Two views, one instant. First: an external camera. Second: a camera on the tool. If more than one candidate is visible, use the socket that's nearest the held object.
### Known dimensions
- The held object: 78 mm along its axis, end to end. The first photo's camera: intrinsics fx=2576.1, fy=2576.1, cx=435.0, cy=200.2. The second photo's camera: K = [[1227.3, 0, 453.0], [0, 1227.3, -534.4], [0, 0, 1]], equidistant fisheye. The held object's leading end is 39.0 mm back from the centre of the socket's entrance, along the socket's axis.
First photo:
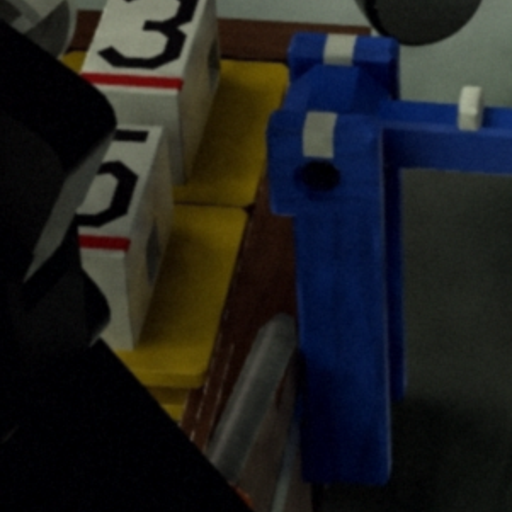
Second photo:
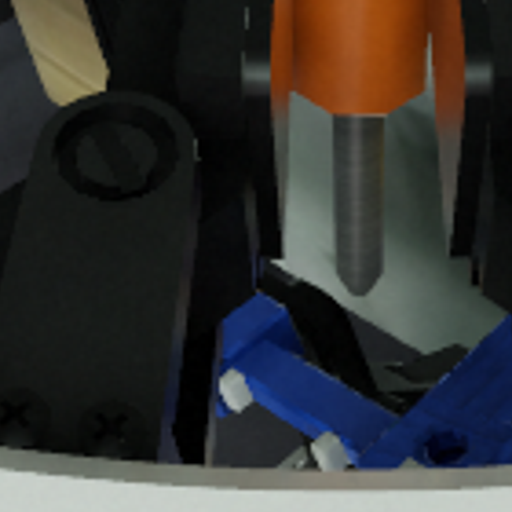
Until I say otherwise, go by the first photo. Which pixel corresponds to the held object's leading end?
(285, 318)

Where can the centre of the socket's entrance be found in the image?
(319, 180)

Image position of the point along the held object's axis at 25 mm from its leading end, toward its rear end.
(231, 443)

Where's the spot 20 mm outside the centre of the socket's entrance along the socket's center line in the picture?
(300, 255)

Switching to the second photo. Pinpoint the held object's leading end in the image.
(359, 289)

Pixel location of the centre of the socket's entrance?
(443, 443)

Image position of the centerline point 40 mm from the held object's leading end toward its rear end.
(358, 48)

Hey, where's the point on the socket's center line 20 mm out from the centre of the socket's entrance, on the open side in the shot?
(413, 365)

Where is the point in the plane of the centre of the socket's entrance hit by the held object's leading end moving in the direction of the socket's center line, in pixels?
(425, 454)

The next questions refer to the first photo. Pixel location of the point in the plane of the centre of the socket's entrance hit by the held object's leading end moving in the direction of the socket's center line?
(324, 165)

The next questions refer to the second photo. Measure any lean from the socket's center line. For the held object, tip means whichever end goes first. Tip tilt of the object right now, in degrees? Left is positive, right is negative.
+13°

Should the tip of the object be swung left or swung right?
It should be swung right.

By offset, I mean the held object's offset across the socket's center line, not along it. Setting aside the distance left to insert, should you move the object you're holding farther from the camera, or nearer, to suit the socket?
Farther

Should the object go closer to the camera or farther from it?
Farther
